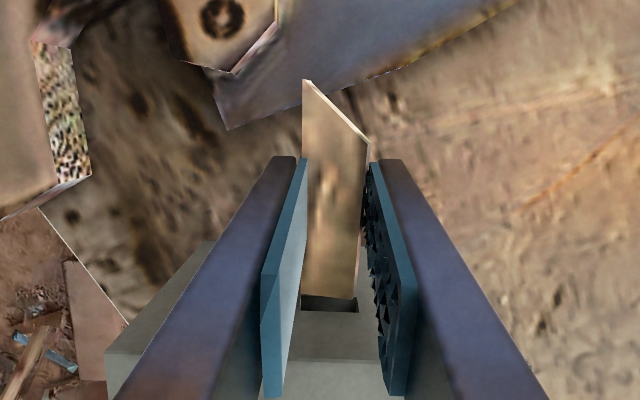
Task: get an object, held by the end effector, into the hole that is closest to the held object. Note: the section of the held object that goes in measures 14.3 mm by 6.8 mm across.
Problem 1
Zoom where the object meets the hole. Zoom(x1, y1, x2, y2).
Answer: zoom(170, 60, 450, 340)
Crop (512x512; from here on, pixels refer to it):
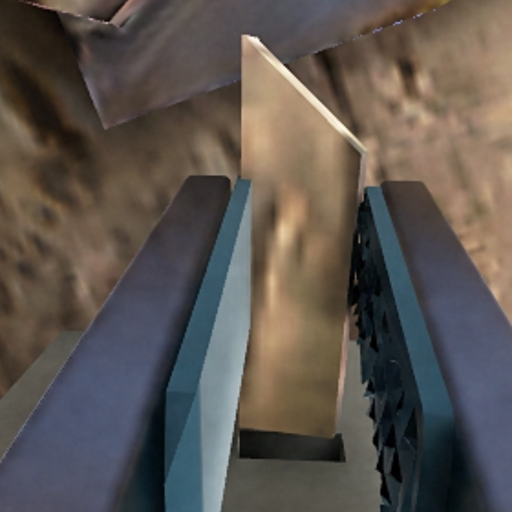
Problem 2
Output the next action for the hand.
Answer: Roll the object 13° anticlockwise, as seen from its rear end. Move the object 3.5 mm further from the camera. Then push it straight in.
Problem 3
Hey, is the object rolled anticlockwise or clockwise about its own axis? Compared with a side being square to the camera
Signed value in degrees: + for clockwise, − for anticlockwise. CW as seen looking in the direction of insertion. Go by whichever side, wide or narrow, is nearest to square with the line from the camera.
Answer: 11
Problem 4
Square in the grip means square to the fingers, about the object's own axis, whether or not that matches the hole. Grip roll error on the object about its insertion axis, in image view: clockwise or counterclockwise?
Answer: clockwise
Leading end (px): (290, 423)
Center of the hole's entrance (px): (290, 445)
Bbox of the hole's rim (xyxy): [235, 430, 346, 462]
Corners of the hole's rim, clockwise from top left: (239, 430), (341, 433), (346, 462), (235, 458)
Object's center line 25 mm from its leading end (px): (298, 254)
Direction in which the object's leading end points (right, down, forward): [-0.04, 0.97, 0.24]
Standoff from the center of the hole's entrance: 5.5 mm
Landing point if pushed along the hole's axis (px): (289, 457)
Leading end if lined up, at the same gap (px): (292, 412)
